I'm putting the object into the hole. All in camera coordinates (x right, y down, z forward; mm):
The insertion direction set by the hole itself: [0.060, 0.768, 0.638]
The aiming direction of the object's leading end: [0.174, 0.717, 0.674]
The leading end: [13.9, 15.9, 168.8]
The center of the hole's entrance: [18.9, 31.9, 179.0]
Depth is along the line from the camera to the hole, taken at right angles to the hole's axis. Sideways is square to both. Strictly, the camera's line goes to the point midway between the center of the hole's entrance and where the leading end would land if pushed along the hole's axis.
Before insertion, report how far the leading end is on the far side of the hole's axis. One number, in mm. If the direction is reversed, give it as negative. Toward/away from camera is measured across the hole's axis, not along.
2.1

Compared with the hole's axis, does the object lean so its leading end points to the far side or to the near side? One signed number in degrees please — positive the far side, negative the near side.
4

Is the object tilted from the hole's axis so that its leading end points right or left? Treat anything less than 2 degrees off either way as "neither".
Right

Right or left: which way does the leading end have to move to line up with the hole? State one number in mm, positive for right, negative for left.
4.1
